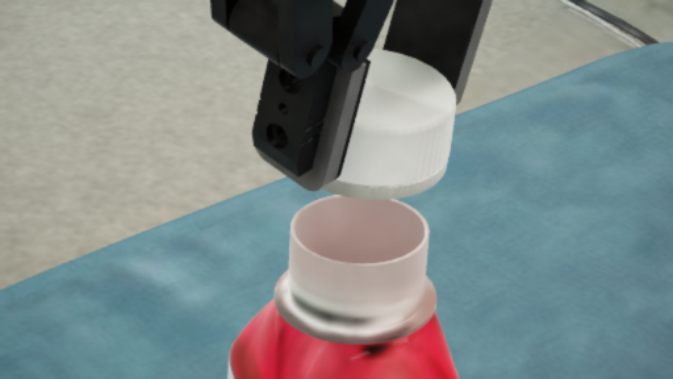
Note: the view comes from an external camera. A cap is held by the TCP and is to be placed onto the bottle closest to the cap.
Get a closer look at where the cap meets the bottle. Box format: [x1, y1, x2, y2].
[250, 40, 530, 320]
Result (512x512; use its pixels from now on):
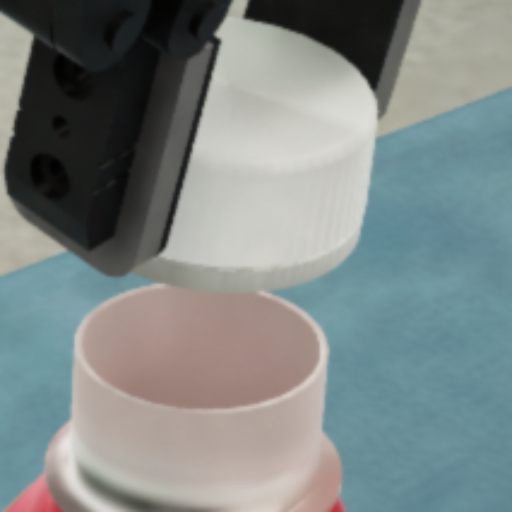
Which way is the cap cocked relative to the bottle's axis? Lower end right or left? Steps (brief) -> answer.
Lower end at (208, 209)
10 mm back along its center line: (216, 147)
If it were straight, that would be at (211, 145)
The difference has a component of 5.1 px right
At about 7.51 px/mm, that's 5.1 / 7.51 = 0.7 mm
Its tail end leans asin(0.7 / 10) = 4° that way, so its lower end points left
Answer: Left
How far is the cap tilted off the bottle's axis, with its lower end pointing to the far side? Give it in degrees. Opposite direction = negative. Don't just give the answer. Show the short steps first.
Lower end at (208, 209)
10 mm back along its center line: (216, 147)
If it were straight, that would be at (211, 145)
The difference has a component of 1.5 px to the near side
At about 3.66 px/mm, that's 1.5 / 3.66 = 0.4 mm
Its tail end leans asin(0.4 / 10) = 2° that way, so its lower end points to the far side
Answer: 2
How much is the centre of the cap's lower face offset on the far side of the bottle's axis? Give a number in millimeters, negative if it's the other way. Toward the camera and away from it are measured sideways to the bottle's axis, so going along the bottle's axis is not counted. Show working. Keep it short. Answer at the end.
Lower end at (208, 209), bottle at (201, 344)
Gap along the axis ≈ 18.6 mm
Pushed straight on, it lands at (203, 326)
Its miss has a component of 17.2 px to the far side
Scale that way ≈ 3.89 px/mm
Offset = 17.2 / 3.89 = 4.4 mm
Answer: 4.4
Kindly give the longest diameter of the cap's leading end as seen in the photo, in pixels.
305 px
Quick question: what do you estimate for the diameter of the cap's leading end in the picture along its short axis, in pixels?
160 px
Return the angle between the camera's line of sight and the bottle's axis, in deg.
58°
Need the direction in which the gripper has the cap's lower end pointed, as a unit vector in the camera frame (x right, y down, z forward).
[-0.10, 0.83, 0.55]
